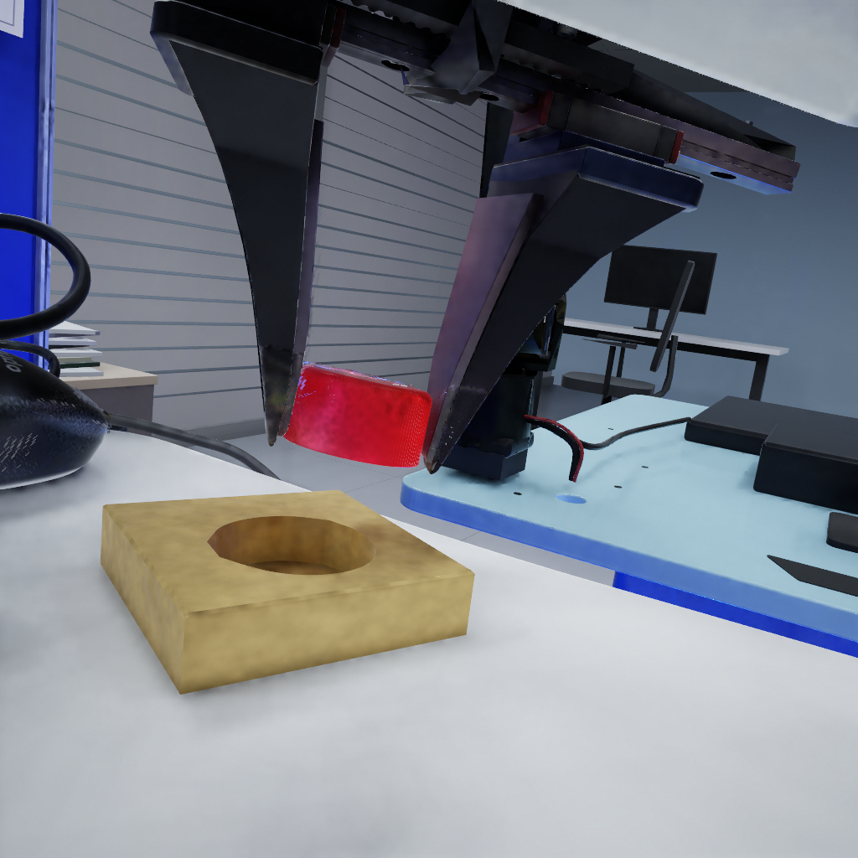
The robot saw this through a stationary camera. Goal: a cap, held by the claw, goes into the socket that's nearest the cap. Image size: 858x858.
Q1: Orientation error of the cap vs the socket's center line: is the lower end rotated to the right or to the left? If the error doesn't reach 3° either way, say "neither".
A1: Left
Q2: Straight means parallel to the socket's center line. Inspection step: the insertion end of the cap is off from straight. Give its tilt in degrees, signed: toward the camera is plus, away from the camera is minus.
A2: 5°
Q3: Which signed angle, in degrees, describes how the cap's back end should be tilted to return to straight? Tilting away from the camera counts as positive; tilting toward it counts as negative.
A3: -5°
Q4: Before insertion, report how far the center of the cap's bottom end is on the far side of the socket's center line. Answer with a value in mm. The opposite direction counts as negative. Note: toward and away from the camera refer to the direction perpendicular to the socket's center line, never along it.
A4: 13.6
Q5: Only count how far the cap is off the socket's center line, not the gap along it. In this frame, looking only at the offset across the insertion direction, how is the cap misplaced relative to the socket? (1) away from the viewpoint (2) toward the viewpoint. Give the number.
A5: 1
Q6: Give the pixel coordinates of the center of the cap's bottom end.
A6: [346, 453]
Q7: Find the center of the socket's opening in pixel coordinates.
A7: [294, 542]
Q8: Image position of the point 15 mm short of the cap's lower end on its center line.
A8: [360, 389]
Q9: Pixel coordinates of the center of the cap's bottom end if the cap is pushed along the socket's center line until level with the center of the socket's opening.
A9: [339, 525]
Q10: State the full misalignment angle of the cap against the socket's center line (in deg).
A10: 8°
